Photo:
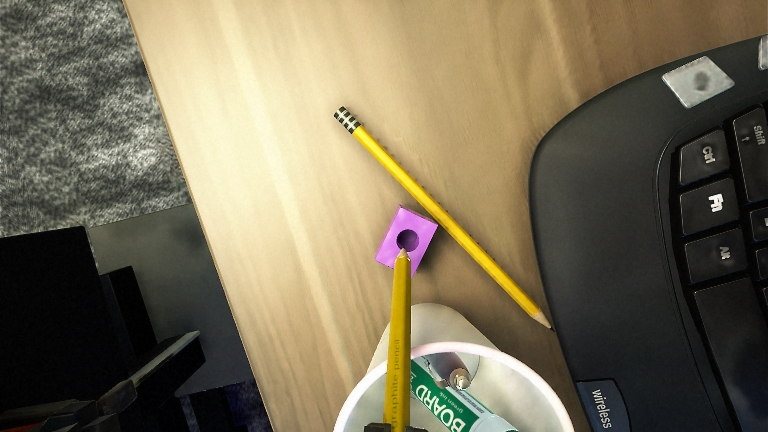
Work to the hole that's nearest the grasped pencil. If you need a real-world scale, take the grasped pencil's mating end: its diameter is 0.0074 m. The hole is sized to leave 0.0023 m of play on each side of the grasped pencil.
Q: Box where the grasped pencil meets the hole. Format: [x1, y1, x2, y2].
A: [350, 210, 450, 310]
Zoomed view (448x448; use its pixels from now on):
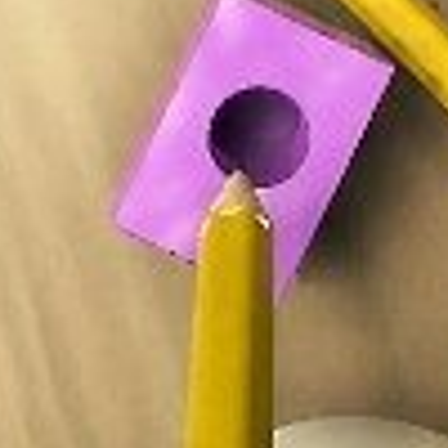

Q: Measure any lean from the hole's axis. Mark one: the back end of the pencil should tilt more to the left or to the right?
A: right
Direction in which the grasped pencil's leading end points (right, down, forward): [0.06, -0.39, 0.92]

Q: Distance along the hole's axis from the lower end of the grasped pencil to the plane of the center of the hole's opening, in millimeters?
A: Can't tell exactly when looking along the axis: probably 0 to 23 mm. A side view would help.
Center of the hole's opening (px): (259, 137)
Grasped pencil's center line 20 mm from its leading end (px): (236, 254)
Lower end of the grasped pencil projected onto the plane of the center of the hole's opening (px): (235, 138)
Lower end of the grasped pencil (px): (240, 163)

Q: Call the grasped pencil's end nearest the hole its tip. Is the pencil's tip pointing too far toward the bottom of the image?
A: No
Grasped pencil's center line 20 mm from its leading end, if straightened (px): (246, 192)
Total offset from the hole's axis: 3 mm
